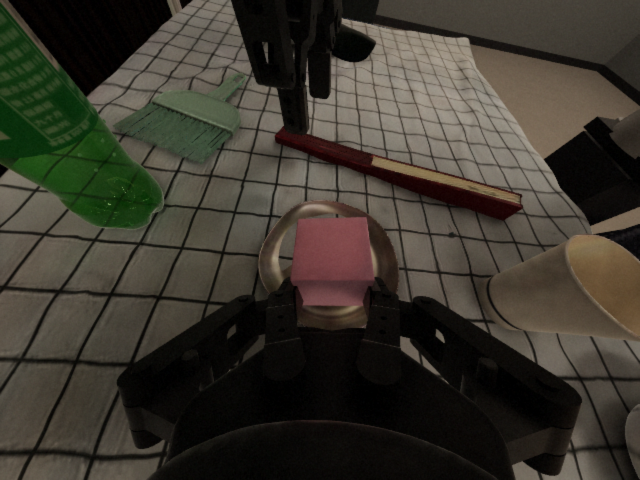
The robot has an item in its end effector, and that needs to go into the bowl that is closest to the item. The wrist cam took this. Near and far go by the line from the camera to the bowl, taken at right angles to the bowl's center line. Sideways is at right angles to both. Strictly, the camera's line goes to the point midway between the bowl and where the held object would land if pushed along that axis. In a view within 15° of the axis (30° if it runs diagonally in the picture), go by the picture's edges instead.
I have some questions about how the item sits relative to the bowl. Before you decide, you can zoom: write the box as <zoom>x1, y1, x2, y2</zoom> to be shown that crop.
<zoom>110, 50, 500, 440</zoom>
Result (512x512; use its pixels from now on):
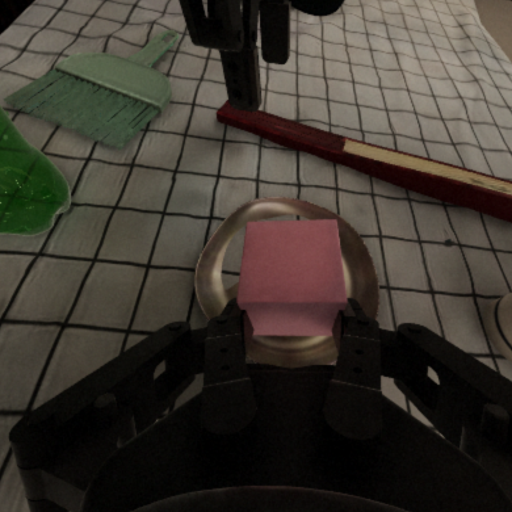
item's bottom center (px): [292, 297]
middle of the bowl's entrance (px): [289, 270]
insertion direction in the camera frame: [-0.14, 0.46, 0.88]
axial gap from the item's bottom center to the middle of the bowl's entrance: 13.7 mm
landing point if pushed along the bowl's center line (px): [288, 303]
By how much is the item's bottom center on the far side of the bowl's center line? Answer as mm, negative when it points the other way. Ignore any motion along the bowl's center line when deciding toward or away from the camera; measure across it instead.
-23.1
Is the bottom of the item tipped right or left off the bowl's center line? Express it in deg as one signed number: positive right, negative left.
14
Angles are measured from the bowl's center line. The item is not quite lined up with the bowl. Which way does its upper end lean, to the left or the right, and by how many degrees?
To the left, 14°
